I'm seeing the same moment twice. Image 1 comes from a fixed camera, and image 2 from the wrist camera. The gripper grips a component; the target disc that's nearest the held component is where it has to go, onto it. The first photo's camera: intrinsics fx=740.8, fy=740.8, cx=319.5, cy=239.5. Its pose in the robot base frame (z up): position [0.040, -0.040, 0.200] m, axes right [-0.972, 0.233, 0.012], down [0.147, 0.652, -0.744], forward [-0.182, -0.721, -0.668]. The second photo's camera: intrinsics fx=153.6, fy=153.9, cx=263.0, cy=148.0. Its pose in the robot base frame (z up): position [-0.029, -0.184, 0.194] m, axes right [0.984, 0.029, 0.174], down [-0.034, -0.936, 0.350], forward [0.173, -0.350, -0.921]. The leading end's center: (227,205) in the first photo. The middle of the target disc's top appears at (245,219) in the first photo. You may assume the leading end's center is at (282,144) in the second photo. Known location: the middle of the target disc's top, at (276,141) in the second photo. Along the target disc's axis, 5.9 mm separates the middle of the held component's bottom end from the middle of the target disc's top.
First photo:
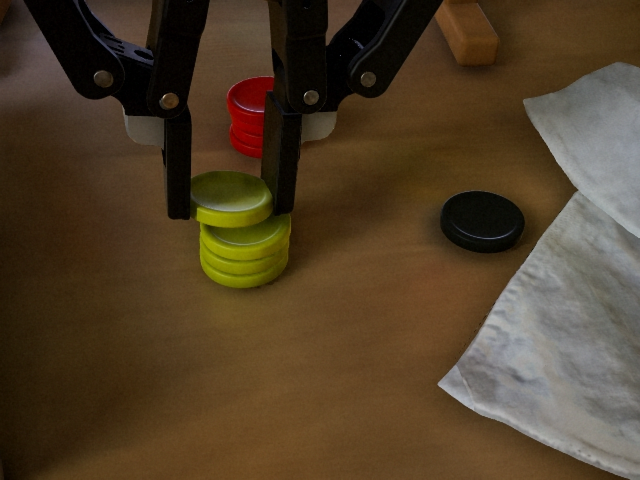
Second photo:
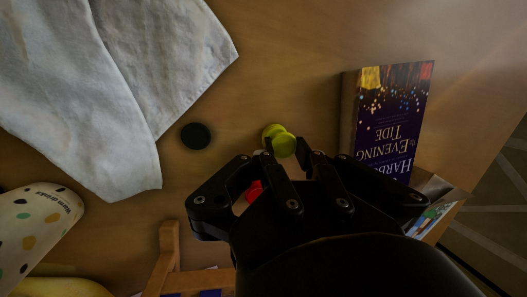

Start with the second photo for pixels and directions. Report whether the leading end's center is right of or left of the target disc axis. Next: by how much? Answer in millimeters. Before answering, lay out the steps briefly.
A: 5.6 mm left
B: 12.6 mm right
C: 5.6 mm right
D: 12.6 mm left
Leading end at (282,144), target disc at (276,141)
Gap along the axis ≈ 5.9 mm
Pushed straight on, it lands at (281,142)
Its miss has a component of 4.7 px right
Scale that way ≈ 0.84 px/mm
Offset = 4.7 / 0.84 = 5.6 mm
Answer: C
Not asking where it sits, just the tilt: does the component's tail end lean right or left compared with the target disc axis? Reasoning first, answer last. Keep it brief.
Leading end at (282,144)
10 mm back along its center line: (283,148)
If it were straight, that would be at (285,147)
The difference has a component of 1.2 px left
At about 0.9 px/mm, that's 1.2 / 0.9 = 1.3 mm
Its tail end leans asin(1.3 / 10) = 7° that way, so its leading end points right
Answer: Left
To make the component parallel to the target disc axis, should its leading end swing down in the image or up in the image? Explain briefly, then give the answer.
Leading end at (282,144)
10 mm back along its center line: (283,148)
If it were straight, that would be at (285,147)
The difference has a component of 1.2 px down in the image
At about 0.88 px/mm, that's 1.2 / 0.88 = 1.4 mm
Its tail end leans asin(1.4 / 10) = 8° that way, so its leading end points up in the image
Answer: Down
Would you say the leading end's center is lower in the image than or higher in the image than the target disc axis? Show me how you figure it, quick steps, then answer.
Leading end at (282,144), target disc at (276,141)
Gap along the axis ≈ 5.9 mm
Pushed straight on, it lands at (281,142)
Its miss has a component of 1.6 px down in the image
Scale that way ≈ 0.82 px/mm
Offset = 1.6 / 0.82 = 2.0 mm
Answer: Lower
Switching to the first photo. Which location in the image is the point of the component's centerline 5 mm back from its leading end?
(228,192)
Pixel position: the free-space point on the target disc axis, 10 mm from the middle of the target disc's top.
(243,196)
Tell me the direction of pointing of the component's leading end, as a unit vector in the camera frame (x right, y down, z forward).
[-0.11, 0.84, 0.53]
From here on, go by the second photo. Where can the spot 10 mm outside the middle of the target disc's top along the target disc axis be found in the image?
(278,144)
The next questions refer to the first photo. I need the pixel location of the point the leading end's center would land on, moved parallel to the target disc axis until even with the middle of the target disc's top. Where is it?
(228,218)
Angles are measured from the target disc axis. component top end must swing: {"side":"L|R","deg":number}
{"side":"L","deg":7}
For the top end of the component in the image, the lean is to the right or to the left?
right
